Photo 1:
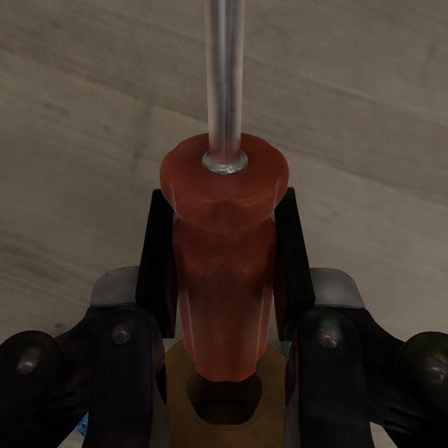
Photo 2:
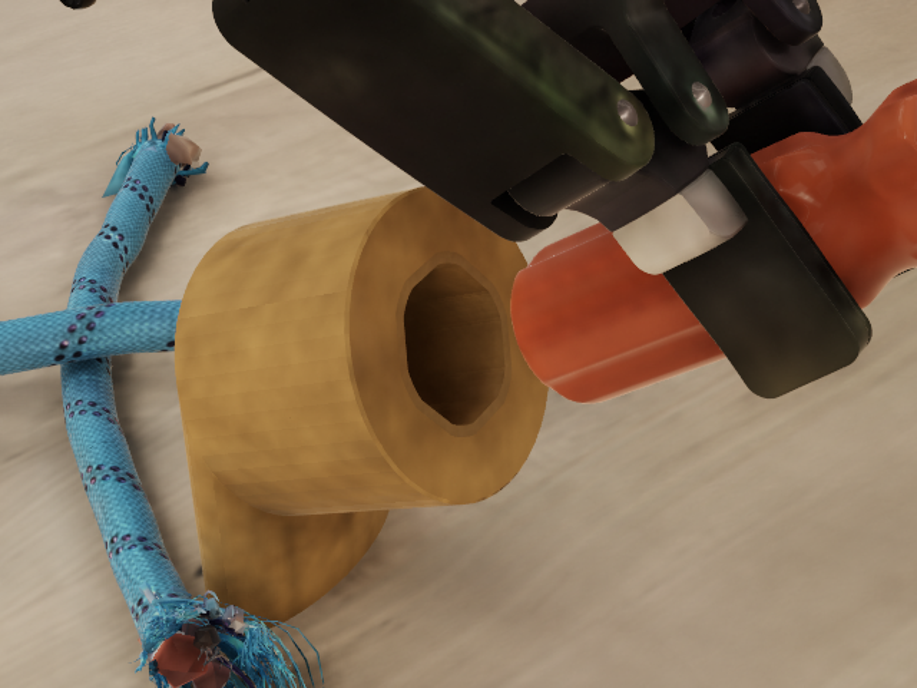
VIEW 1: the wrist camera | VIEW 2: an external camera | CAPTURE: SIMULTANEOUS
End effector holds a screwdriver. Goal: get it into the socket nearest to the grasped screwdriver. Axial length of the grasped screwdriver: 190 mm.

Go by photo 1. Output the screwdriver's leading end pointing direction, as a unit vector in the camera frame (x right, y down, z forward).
[0.04, 0.77, 0.63]

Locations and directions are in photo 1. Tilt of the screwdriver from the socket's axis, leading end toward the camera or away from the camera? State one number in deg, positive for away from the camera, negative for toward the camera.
12

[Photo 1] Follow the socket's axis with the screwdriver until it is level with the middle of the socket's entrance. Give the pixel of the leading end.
(224, 386)

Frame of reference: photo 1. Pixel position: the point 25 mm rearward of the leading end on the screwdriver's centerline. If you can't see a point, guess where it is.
(224, 309)

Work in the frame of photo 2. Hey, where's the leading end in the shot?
(556, 331)

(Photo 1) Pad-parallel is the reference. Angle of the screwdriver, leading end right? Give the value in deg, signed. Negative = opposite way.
-1

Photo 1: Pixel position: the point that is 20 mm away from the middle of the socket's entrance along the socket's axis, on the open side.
(224, 353)

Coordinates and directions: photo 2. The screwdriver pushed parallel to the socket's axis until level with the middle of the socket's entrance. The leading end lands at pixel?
(456, 344)

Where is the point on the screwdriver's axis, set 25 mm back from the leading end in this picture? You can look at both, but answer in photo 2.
(661, 288)

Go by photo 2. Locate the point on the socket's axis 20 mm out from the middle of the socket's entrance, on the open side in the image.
(540, 332)

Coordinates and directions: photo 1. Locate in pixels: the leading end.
(225, 346)

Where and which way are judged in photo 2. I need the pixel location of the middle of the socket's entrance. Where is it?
(456, 343)

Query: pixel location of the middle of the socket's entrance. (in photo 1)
(224, 386)

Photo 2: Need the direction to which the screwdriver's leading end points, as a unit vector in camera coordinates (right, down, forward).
[-0.69, 0.29, 0.67]
